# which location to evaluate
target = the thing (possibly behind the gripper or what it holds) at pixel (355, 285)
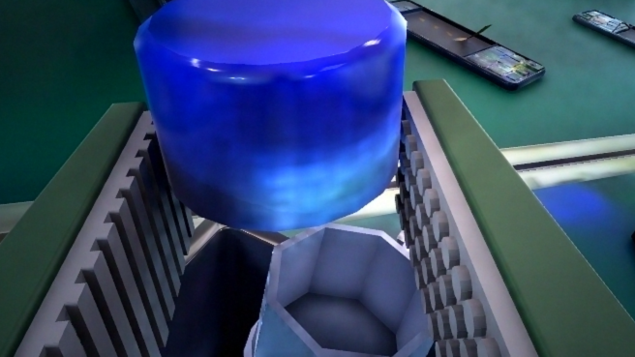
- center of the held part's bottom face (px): x=285, y=152
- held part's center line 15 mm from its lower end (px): x=276, y=60
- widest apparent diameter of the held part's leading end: 233 px
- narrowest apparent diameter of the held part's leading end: 133 px
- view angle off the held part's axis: 55°
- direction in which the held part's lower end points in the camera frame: [0.01, 0.82, 0.57]
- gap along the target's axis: 17 mm
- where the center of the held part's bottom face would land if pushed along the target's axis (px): x=269, y=231
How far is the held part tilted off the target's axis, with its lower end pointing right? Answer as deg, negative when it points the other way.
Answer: 13
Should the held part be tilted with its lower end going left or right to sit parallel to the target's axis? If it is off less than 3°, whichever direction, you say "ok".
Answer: left
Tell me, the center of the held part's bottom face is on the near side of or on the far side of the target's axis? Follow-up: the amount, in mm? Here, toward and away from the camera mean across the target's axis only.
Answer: 7 mm to the far side
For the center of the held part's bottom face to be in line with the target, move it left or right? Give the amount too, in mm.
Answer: 16 mm right
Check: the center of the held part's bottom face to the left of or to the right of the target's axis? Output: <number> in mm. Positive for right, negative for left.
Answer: -16
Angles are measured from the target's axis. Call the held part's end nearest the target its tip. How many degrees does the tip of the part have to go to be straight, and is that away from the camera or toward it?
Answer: 2°, toward the camera
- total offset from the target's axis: 17 mm
